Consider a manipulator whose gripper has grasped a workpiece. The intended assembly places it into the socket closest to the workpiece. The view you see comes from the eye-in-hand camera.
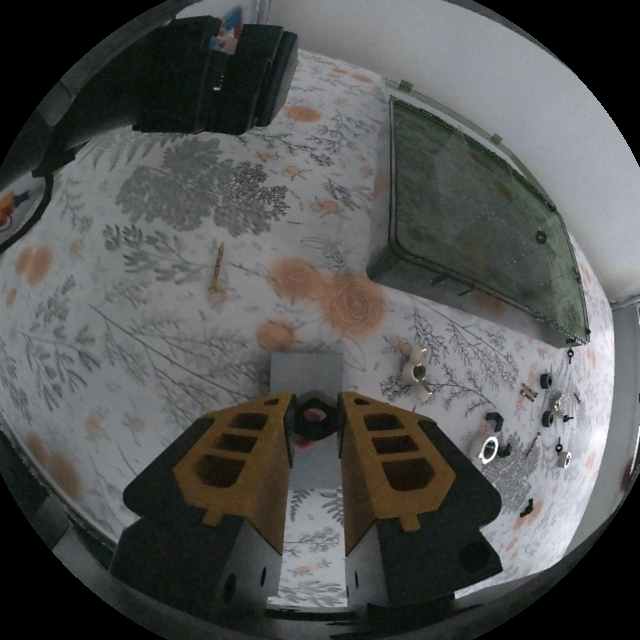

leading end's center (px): (315, 409)
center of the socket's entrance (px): (302, 428)
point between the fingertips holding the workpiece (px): (315, 400)
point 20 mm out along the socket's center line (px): (308, 437)
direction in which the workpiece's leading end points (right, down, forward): [0.01, -0.08, 1.00]
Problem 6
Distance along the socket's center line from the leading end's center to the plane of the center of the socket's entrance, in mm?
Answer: Unclear when looking along the axis: probably 25 to 40 mm. A look from the side would help.
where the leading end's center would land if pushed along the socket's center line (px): (303, 401)
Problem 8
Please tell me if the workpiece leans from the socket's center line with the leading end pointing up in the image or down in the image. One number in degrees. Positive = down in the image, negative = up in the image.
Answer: -17.2
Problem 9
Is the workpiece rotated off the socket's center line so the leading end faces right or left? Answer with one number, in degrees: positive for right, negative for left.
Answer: +11.5
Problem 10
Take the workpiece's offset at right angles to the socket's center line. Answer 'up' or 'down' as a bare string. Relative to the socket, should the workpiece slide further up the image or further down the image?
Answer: down
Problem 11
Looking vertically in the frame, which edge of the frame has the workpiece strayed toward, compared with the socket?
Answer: The top edge
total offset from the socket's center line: 15.4 mm
